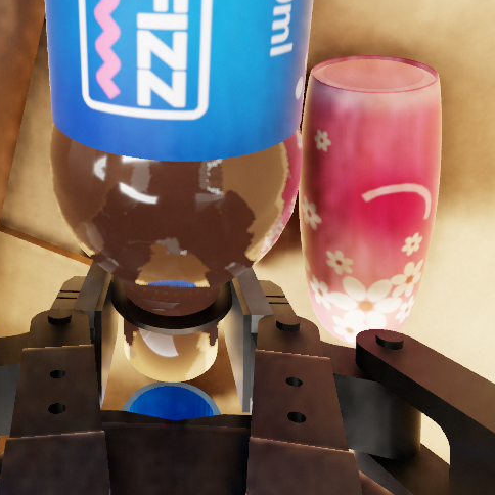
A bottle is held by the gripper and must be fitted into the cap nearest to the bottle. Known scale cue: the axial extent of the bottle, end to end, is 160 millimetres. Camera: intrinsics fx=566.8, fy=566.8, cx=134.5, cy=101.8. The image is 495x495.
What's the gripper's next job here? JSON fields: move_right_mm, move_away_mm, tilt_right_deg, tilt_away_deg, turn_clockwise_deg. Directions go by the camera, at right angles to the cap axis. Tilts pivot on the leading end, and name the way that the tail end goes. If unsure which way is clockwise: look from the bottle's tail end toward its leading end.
{"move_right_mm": 0.2, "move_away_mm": 2.4, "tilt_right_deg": -1, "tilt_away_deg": 3, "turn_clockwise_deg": 0}
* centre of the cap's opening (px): [171, 420]
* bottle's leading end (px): [170, 344]
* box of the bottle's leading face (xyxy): [123, 312, 217, 382]
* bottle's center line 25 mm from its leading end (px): [171, 267]
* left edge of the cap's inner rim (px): [126, 418]
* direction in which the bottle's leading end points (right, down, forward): [0.01, 0.94, 0.35]
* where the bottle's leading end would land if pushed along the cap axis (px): [170, 427]
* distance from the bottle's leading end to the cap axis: 2 mm
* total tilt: 3 deg
